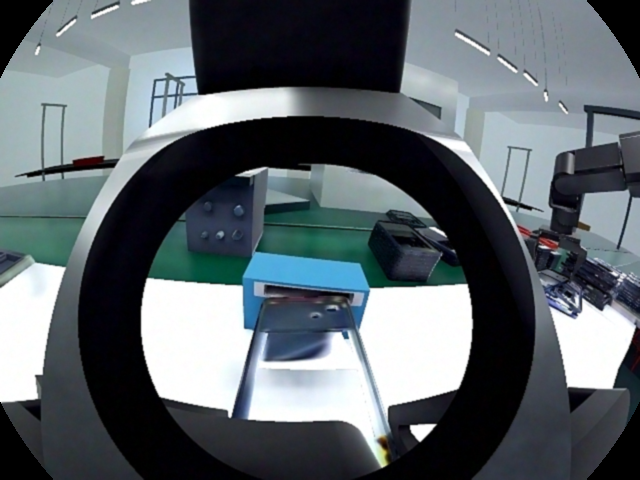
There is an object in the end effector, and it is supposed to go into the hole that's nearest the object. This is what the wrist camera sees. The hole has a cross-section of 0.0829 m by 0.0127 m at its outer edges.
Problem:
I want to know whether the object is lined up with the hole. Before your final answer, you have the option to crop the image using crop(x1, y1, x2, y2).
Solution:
crop(160, 210, 430, 480)
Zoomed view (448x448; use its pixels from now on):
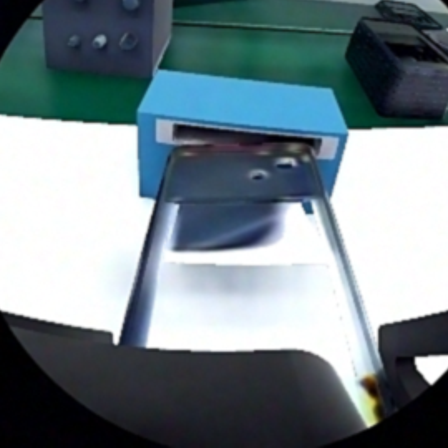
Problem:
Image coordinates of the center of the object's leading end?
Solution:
[241, 149]
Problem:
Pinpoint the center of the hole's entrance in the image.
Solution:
[247, 141]
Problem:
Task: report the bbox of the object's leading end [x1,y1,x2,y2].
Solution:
[179, 141, 303, 155]
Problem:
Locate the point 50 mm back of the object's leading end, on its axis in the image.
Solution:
[242, 203]
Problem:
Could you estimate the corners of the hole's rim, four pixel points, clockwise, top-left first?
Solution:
[173, 122], [322, 138], [318, 156], [172, 142]
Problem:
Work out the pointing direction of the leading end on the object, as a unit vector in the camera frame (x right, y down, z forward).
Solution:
[-0.06, -0.27, 0.96]
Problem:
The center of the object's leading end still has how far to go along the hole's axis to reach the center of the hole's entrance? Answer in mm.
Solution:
2.2 mm
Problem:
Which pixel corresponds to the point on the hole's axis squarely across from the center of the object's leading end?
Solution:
[247, 143]
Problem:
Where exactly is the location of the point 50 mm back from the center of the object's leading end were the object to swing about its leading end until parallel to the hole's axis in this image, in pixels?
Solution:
[239, 210]
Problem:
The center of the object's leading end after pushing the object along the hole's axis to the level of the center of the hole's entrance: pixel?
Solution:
[241, 146]
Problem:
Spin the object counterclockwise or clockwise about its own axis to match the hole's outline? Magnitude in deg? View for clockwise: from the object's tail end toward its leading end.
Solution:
clockwise, 7 degrees
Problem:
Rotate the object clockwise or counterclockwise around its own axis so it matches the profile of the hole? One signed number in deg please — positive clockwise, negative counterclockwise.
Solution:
+7
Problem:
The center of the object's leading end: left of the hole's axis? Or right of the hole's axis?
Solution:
left
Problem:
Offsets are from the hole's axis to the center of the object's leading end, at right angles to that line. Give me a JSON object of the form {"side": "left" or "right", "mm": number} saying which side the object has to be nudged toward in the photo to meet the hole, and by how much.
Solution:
{"side": "right", "mm": 3.1}
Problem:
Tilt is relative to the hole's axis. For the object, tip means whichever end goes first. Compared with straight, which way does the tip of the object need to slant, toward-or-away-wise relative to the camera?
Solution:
Toward the camera
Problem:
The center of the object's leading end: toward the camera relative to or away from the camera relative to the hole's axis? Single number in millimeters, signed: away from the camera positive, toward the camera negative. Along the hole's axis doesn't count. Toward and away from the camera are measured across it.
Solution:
+3.9
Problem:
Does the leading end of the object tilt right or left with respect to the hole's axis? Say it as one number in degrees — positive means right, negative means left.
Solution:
-2
